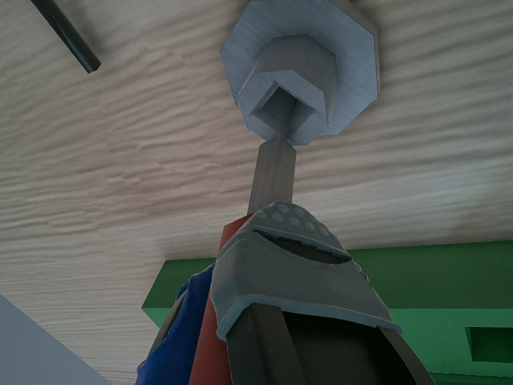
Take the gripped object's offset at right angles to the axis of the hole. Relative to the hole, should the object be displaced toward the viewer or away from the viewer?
Toward the viewer
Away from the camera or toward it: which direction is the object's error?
Away from the camera.
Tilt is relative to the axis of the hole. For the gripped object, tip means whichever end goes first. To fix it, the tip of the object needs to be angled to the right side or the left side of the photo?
It needs to be angled to the right side.
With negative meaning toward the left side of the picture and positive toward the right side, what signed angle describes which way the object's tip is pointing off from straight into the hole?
-8°
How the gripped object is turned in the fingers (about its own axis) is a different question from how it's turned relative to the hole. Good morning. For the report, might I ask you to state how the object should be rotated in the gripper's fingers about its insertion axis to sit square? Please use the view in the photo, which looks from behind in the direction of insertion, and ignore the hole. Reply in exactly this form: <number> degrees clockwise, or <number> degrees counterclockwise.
19 degrees counterclockwise
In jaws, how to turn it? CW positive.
-19°
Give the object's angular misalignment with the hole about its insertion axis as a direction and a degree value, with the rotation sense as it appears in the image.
clockwise 19 deg
